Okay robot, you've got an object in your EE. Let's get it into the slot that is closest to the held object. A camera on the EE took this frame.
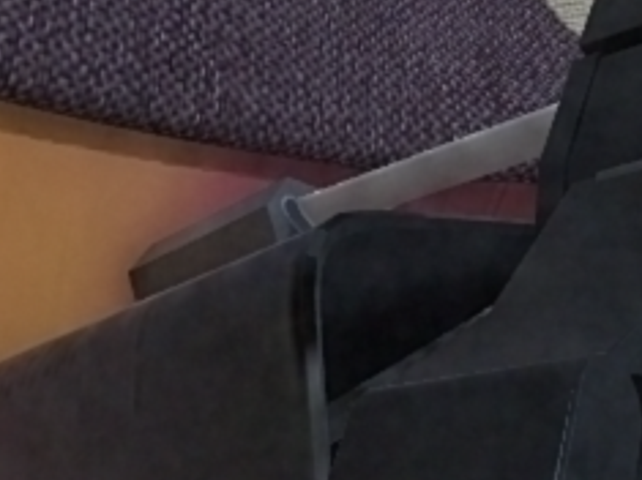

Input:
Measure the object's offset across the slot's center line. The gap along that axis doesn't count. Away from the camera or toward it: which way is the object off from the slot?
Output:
toward

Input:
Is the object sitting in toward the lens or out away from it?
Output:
in
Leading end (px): (308, 215)
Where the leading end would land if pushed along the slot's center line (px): (295, 221)

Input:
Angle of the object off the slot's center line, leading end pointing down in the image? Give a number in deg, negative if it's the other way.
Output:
-4

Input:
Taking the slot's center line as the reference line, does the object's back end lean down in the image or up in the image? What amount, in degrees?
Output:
Down, 4°
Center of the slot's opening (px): (301, 218)

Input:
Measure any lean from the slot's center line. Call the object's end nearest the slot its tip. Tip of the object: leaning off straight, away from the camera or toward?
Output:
Toward
